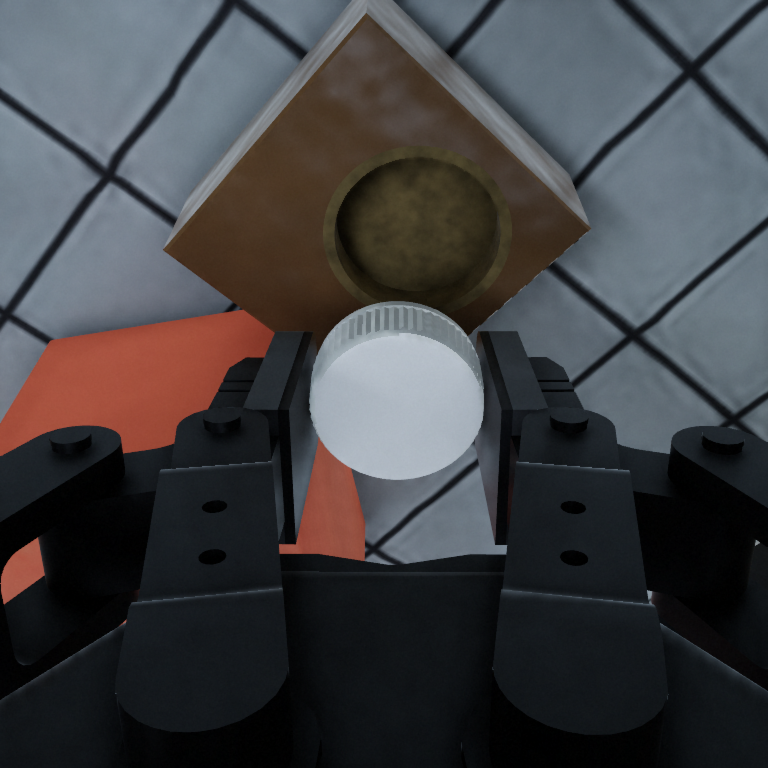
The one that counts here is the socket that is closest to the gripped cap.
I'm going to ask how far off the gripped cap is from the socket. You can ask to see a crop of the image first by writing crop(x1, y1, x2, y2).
crop(100, 80, 550, 530)
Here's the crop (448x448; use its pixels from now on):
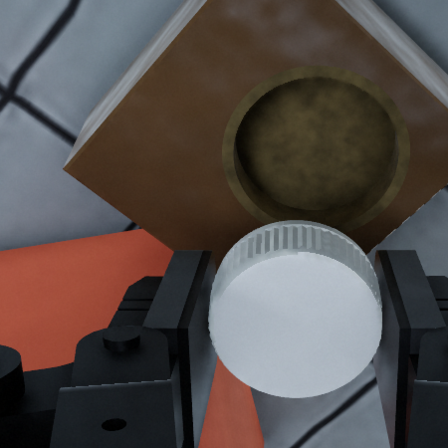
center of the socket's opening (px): [315, 156]
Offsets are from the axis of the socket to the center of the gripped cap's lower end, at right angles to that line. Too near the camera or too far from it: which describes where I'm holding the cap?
Too far from it.
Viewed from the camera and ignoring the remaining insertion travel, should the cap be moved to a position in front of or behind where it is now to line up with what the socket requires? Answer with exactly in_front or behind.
in_front
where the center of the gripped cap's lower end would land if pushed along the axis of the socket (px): [295, 233]
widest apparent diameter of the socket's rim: 165 px
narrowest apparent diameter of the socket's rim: 150 px
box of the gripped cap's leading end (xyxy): [213, 218, 378, 363]
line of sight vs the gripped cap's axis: 28°
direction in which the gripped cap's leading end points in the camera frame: [0.01, -0.48, 0.88]
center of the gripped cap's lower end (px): [295, 294]
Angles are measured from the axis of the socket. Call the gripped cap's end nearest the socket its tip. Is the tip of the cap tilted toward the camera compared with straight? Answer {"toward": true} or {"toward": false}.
{"toward": false}
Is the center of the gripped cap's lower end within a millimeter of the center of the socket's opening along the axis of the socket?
no
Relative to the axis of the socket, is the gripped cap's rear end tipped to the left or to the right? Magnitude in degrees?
0°
